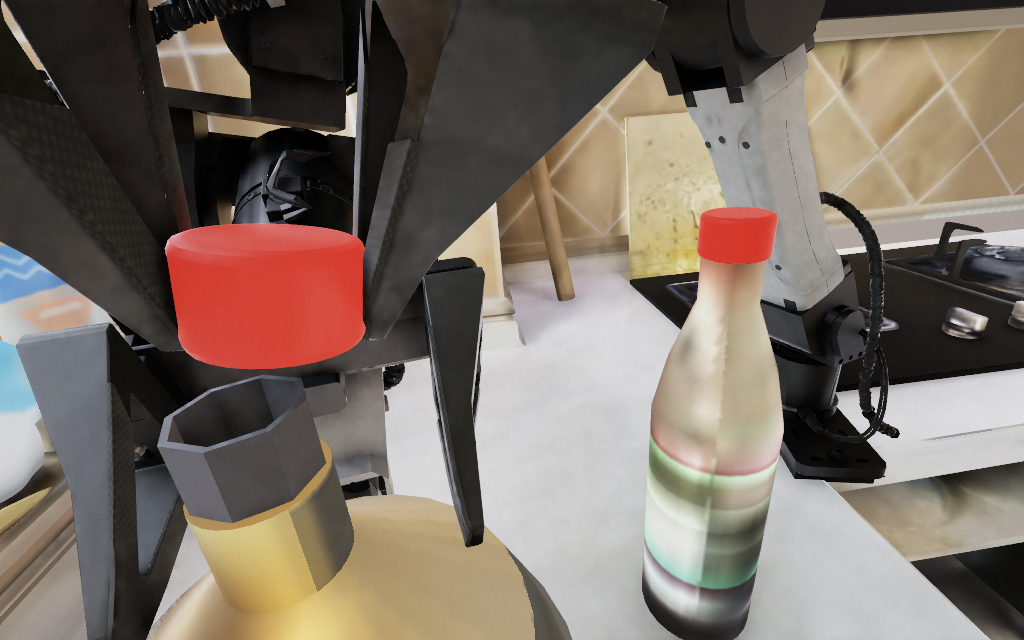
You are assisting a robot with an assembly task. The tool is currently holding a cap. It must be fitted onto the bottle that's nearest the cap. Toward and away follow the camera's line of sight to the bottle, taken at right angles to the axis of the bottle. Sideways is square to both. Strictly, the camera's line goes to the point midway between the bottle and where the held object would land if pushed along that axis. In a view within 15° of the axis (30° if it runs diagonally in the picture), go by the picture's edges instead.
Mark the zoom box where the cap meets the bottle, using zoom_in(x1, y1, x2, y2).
zoom_in(80, 90, 530, 540)
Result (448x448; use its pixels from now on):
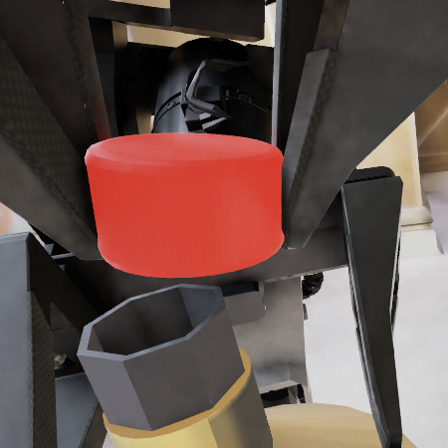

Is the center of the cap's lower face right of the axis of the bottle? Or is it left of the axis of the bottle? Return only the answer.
Right

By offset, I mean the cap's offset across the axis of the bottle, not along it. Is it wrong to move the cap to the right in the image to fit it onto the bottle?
Yes

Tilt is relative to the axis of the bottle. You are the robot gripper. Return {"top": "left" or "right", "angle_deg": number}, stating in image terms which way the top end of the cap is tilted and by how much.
{"top": "right", "angle_deg": 10}

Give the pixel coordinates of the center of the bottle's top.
[156, 316]

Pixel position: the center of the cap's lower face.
[199, 246]

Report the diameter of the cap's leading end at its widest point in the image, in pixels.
182 px

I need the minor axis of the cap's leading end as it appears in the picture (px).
60 px

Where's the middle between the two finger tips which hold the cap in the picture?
[202, 231]

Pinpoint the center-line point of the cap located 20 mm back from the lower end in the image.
[191, 145]

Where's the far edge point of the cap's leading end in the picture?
[188, 222]

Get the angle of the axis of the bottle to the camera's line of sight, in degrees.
64 degrees

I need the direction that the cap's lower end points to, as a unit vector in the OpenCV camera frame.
[-0.09, 0.94, 0.32]

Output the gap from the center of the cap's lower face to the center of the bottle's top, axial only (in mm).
11.8 mm

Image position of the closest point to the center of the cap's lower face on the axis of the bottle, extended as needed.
[136, 263]

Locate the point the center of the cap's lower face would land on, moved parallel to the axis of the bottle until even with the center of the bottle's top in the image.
[215, 298]

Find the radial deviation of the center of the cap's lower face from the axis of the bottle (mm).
10.9 mm
